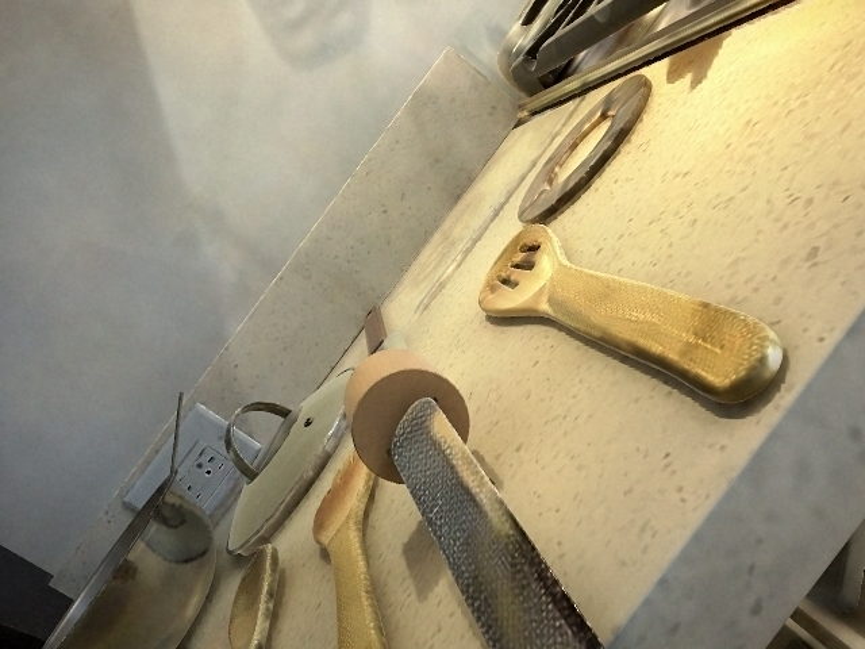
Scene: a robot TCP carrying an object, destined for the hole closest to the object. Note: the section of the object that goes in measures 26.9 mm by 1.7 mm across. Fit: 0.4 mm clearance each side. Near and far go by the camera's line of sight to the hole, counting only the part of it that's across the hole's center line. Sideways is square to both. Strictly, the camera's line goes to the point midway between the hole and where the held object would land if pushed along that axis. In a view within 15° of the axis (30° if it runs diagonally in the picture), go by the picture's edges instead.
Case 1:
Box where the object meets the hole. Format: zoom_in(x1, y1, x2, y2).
zoom_in(300, 320, 580, 600)
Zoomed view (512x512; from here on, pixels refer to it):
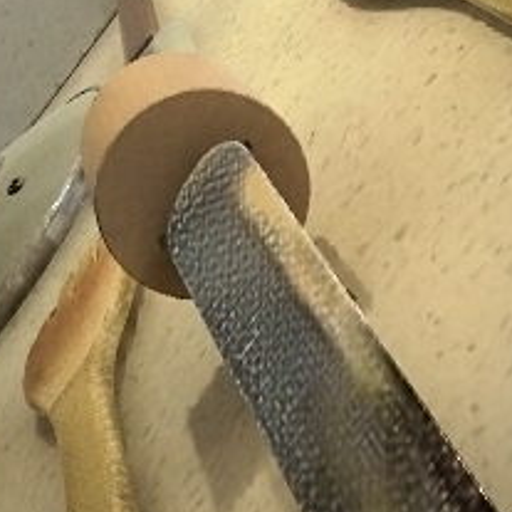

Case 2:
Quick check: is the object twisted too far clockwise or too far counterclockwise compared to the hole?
counterclockwise

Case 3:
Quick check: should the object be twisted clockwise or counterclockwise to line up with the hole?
clockwise

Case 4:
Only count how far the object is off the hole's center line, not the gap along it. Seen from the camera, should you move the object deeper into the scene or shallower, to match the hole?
Deeper

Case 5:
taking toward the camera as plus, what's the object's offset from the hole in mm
+5.7 mm

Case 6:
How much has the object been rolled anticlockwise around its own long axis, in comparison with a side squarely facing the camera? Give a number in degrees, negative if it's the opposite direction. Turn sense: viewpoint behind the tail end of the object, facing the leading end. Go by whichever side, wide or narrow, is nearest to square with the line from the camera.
29

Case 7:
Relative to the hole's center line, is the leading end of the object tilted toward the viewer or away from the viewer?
Toward

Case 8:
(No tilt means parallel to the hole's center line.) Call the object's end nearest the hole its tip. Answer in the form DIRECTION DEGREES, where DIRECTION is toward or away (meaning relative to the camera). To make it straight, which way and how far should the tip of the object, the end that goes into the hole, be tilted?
away 20

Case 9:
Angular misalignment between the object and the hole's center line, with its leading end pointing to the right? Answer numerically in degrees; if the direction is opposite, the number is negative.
-1

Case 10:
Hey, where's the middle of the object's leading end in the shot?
(191, 176)

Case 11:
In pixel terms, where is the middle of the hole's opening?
(204, 195)

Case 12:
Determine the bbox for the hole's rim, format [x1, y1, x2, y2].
[157, 140, 250, 249]

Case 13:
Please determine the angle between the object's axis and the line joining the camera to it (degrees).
36 degrees

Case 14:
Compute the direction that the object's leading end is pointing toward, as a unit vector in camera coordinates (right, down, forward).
[-0.34, -0.39, 0.85]

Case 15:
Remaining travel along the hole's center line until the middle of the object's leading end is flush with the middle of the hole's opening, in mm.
3.5 mm

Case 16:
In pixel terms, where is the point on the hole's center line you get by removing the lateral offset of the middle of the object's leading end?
(206, 199)

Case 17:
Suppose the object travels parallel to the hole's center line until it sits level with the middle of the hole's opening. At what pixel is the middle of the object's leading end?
(188, 172)
